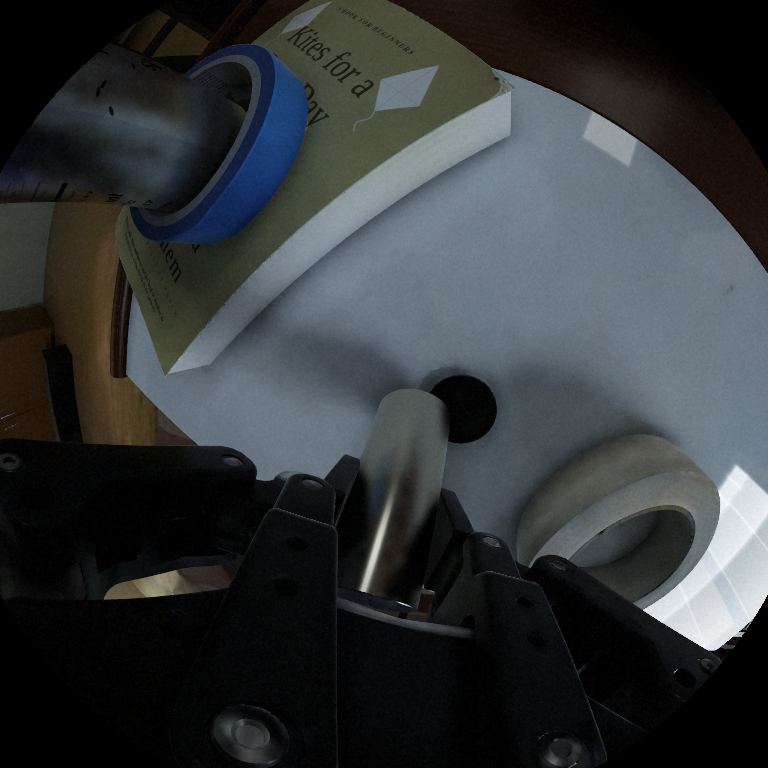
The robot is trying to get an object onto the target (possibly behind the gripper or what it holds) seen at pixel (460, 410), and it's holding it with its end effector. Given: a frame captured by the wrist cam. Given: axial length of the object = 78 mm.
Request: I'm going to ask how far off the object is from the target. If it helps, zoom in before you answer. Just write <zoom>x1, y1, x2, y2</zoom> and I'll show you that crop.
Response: <zoom>190, 260, 590, 660</zoom>
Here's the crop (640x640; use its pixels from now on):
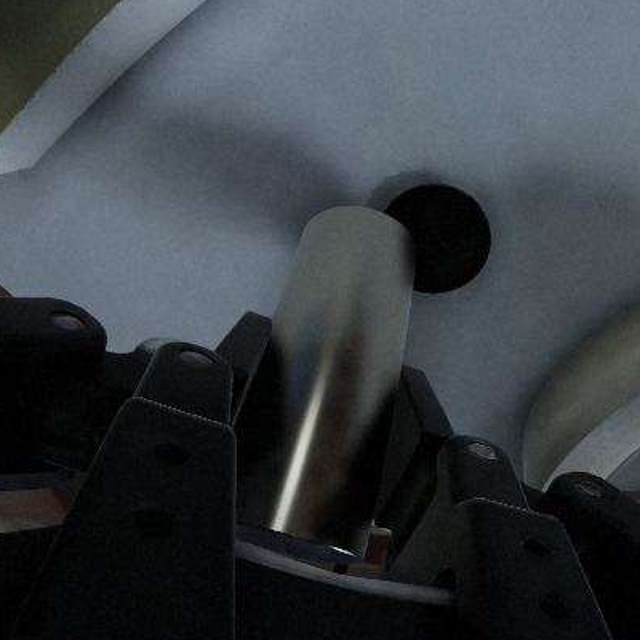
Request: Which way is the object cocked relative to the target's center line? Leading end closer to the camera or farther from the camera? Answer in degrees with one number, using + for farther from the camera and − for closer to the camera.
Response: -24
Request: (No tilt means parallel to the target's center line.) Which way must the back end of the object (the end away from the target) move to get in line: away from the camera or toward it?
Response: Toward it
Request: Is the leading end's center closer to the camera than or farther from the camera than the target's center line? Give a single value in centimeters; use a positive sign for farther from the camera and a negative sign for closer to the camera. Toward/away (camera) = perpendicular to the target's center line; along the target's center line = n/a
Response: 0.52
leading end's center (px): [358, 250]
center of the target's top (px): [433, 241]
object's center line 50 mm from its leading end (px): [314, 420]
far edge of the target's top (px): [416, 291]
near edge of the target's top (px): [450, 186]
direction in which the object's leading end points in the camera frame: [0.24, -0.64, 0.73]
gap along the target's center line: 0.88 cm
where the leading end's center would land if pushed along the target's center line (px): [364, 238]
